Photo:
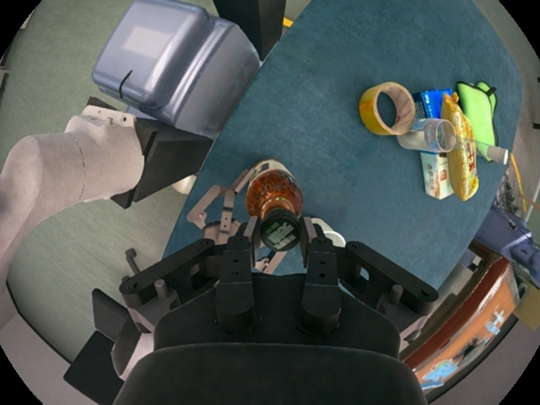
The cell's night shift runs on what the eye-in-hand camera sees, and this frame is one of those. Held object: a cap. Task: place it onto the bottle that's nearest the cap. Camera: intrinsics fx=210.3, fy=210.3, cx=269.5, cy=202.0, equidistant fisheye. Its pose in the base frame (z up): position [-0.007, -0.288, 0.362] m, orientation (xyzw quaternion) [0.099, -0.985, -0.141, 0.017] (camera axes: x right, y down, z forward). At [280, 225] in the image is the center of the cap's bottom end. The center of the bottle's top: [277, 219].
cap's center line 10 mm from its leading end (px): [280, 231]

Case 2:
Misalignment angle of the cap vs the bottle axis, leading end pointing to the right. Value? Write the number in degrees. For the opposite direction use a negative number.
4
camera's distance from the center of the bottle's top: 18.1 cm
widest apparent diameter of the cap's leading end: 38 px
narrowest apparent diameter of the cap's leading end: 35 px

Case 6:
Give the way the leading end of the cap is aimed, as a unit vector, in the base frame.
[-0.06, -0.03, -1.00]

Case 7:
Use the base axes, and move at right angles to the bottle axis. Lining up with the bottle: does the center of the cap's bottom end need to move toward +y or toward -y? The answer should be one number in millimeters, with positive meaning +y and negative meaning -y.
0.2
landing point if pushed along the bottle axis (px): [279, 219]

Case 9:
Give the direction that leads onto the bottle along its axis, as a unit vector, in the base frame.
[0.00, 0.00, -1.00]
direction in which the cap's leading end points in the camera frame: [0.06, -0.29, 0.95]

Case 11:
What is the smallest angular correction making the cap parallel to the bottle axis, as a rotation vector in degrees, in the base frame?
[2, -3, 0]
